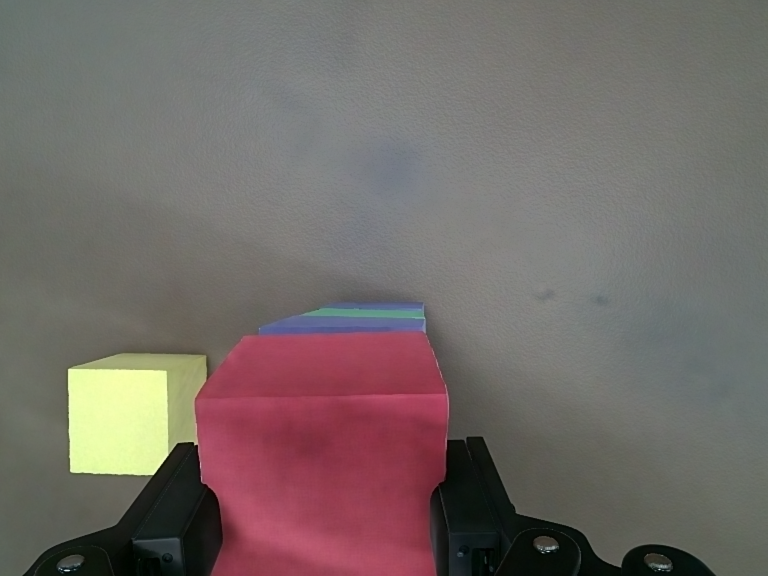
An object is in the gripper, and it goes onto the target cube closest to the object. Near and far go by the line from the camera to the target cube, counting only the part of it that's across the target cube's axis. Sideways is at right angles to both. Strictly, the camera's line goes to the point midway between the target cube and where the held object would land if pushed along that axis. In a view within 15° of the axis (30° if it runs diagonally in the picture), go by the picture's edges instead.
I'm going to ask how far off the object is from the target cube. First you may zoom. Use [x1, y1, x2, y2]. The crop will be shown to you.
[200, 260, 500, 560]
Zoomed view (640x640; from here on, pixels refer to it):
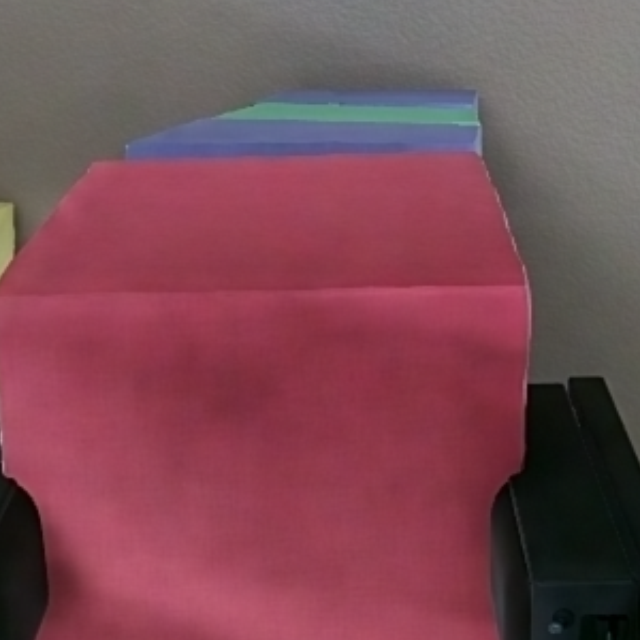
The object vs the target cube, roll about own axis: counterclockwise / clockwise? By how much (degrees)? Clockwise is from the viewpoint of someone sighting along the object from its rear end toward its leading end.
1° counterclockwise
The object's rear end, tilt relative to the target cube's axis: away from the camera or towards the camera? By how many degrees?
4° away
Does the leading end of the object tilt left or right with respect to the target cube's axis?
Left
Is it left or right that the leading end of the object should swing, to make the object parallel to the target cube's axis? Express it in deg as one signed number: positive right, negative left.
10
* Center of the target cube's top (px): x=297, y=321
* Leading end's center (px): x=291, y=335
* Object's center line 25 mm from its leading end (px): x=283, y=407
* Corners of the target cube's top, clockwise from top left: x=121, y=137, x=477, y=140, x=475, y=508, x=123, y=497
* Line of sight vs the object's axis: 23°
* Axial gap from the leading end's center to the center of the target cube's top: 8.1 mm
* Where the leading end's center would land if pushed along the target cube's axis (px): x=298, y=322
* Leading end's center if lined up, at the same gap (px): x=289, y=334
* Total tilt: 11°
